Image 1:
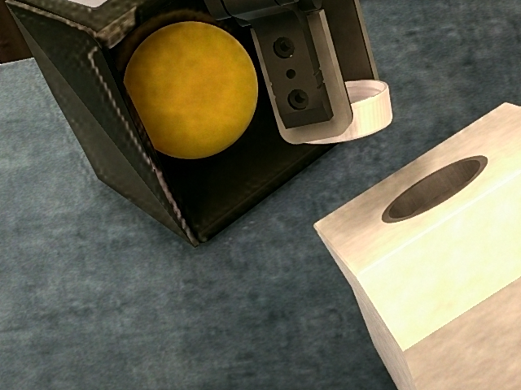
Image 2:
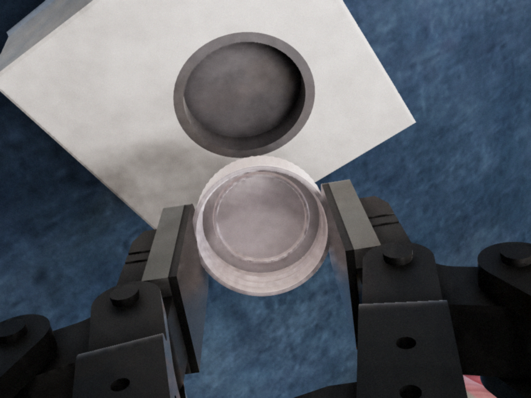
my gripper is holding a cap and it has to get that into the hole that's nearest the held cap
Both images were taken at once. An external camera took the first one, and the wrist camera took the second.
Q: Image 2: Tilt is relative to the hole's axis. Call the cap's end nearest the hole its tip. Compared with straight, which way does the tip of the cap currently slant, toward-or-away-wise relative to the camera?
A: Away from the camera
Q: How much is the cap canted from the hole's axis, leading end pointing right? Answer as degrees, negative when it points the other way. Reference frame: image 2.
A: +2
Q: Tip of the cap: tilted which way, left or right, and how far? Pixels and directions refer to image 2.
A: 2° to the right
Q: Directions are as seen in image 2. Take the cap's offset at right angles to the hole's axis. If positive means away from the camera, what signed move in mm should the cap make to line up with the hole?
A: -16 mm
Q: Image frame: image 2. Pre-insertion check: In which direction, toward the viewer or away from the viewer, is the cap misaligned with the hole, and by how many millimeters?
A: Away from the viewer, 16 mm
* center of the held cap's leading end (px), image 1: (343, 129)
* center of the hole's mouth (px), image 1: (434, 188)
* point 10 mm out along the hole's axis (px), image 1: (418, 162)
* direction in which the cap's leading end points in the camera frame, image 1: [0.19, 0.94, 0.29]
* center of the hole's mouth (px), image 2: (245, 99)
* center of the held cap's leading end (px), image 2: (261, 216)
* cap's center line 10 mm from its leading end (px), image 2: (262, 231)
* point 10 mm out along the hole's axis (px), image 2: (248, 118)
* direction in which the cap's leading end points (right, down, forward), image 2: [-0.03, -0.31, 0.95]
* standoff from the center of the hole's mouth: 30 mm
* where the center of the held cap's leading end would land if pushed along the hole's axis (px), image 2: (248, 149)
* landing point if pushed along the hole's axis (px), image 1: (391, 208)
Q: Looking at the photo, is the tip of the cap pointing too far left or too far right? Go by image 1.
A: It's pointing too far left.
